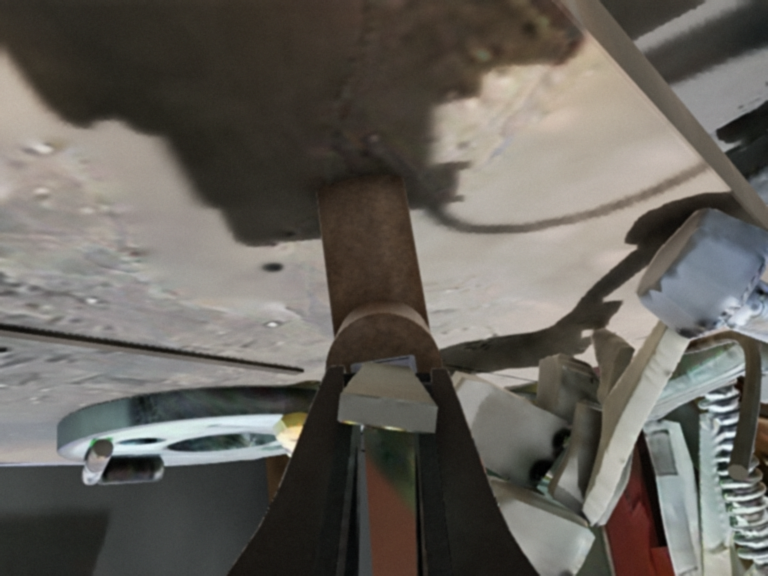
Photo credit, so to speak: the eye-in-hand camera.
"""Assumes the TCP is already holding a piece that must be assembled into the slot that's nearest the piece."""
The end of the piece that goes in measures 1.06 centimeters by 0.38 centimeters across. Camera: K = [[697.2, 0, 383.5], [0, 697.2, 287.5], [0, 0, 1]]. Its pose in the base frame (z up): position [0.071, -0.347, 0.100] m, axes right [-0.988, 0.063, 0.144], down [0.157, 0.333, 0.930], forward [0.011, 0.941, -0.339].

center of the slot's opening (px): (384, 372)
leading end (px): (386, 373)
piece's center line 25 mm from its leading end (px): (386, 388)
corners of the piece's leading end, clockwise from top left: (363, 361), (411, 366), (409, 385), (361, 380)
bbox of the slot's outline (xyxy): [354, 356, 413, 387]
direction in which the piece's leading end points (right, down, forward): [0.00, 0.03, 1.00]
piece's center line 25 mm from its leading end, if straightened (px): (387, 403)
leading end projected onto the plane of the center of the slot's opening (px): (386, 370)
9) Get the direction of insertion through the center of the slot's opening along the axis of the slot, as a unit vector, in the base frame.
[0.00, 0.91, -0.41]
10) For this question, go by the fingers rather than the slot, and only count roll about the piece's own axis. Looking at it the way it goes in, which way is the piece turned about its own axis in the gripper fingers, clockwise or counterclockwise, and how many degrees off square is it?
6° clockwise
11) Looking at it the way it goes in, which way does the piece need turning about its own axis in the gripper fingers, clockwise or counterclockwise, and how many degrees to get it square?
6° counterclockwise
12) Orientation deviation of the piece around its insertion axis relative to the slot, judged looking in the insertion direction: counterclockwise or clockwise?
clockwise
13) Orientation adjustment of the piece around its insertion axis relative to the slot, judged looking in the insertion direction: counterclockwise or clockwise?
counterclockwise
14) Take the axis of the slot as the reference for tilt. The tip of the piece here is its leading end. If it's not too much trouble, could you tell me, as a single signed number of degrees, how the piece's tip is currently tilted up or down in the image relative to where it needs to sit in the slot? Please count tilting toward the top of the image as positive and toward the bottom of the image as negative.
-6°
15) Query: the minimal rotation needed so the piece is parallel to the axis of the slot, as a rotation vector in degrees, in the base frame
[-6, 0, 1]
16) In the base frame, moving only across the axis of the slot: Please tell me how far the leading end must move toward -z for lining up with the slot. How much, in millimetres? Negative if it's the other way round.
0
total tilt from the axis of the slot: 6°
